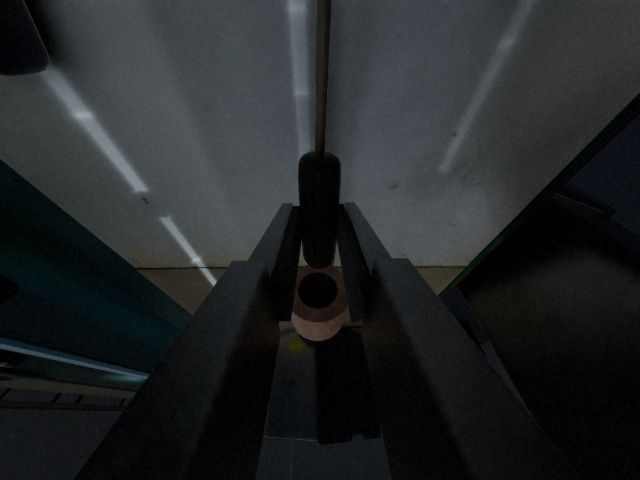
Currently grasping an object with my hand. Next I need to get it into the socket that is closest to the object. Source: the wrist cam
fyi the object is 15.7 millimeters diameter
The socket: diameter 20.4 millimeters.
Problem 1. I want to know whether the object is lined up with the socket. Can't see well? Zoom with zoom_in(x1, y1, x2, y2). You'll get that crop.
zoom_in(210, 140, 440, 370)
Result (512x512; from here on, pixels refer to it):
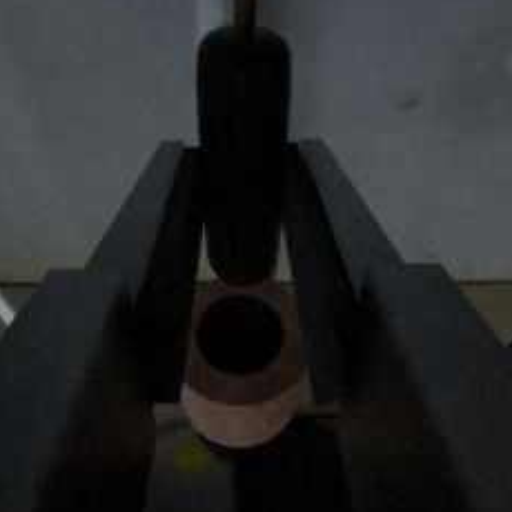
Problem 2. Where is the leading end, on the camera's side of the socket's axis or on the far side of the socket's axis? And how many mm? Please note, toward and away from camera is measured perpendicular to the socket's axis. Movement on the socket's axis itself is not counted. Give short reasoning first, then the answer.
Leading end at (242, 266), socket at (240, 332)
Gap along the axis ≈ 18.5 mm
Pushed straight in, it lands at (241, 309)
Its miss has a component of 23.1 px away from the camera
Scale that way ≈ 3.45 px/mm
Offset = 23.1 / 3.45 = 6.7 mm
So: Far side, 6.7 mm
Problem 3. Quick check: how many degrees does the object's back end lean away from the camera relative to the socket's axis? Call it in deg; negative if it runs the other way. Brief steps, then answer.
Leading end at (242, 266)
50 mm back along its center line: (243, 60)
If it were straight, that would be at (244, 55)
The difference has a component of 4.7 px towards the camera
At about 3.23 px/mm, that's 4.7 / 3.23 = 1.5 mm
Its back end leans asin(1.5 / 50) = 2° that way, so its leading end points away from the camera
So: -2
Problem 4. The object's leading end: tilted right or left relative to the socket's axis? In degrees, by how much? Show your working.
Leading end at (242, 266)
50 mm back along its center line: (243, 60)
If it were straight, that would be at (244, 55)
The difference has a component of 0.5 px left
At about 7.01 px/mm, that's 0.5 / 7.01 = 0.1 mm
Its back end leans asin(0.1 / 50) = 0° that way
So: 0 degrees
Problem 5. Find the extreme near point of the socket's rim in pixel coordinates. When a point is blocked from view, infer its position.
(239, 372)
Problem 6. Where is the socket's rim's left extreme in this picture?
(198, 332)
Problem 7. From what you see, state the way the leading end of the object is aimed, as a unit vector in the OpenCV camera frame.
[-0.01, 0.66, 0.75]
